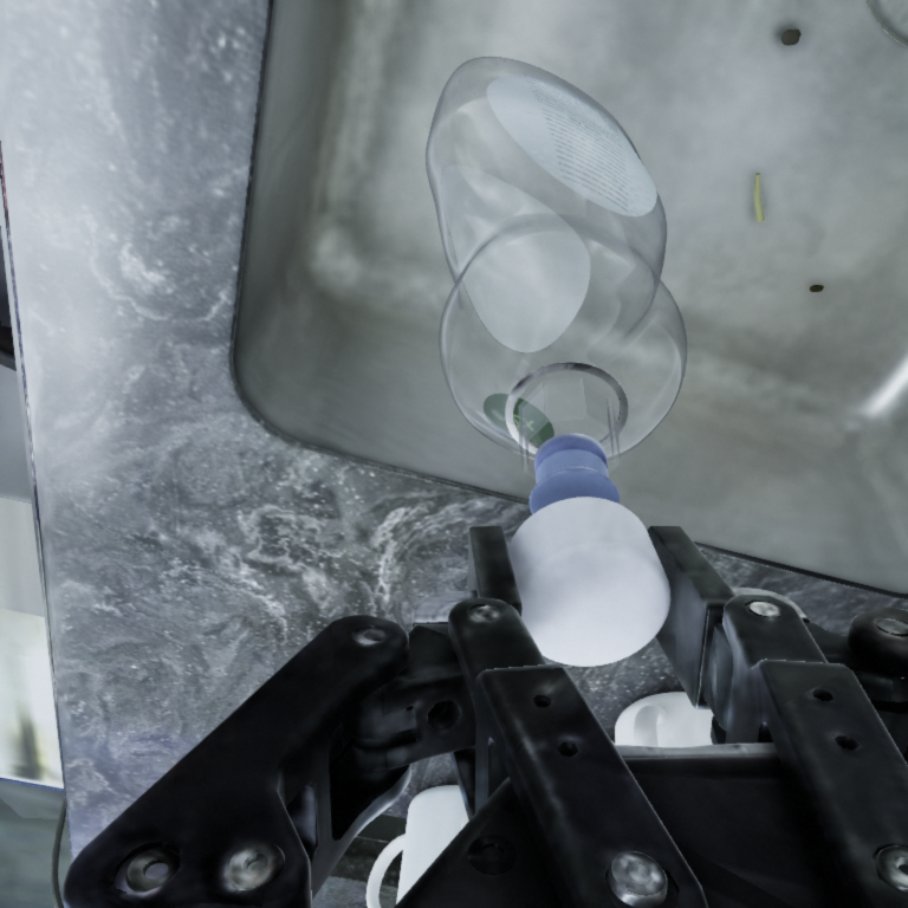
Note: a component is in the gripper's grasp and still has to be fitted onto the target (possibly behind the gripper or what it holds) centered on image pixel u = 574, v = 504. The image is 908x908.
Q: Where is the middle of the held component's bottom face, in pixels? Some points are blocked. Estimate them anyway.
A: [578, 558]

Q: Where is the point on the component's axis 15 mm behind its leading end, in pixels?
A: [591, 602]

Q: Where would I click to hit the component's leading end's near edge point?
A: [570, 497]

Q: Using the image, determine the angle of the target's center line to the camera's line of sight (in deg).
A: 45°

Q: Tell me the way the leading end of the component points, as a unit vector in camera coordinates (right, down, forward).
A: [-0.03, -0.46, 0.89]

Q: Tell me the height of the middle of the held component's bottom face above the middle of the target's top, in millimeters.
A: 13 mm

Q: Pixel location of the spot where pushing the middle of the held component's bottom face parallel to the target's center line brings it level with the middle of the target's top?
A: [574, 516]

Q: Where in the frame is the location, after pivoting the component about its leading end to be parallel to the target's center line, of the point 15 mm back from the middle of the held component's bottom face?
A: [583, 614]

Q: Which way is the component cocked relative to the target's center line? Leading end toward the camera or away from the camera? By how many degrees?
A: Away, 13°

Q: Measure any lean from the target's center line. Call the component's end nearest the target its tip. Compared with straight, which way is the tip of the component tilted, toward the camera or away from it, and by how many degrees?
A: Away from the camera, 13°

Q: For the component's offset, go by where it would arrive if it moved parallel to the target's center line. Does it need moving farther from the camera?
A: No.

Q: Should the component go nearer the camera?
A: Yes

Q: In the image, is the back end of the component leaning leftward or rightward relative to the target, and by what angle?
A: Rightward, 7°

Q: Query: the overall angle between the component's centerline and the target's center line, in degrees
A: 15°
